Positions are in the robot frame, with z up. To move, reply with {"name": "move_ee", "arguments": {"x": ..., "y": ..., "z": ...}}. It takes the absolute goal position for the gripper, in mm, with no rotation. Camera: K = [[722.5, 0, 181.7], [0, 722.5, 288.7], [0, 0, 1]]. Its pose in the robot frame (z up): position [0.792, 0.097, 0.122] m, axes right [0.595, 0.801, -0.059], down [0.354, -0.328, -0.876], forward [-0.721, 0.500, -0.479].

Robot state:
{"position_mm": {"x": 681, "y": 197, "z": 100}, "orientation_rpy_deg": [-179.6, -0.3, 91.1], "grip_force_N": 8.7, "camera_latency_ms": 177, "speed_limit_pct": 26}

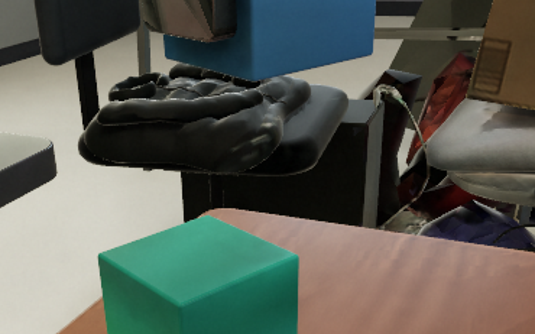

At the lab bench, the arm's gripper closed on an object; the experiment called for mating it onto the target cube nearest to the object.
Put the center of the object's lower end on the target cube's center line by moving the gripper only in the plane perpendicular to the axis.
{"name": "move_ee", "arguments": {"x": 686, "y": 174, "z": 100}}
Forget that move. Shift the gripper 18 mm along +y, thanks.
{"name": "move_ee", "arguments": {"x": 681, "y": 215, "z": 100}}
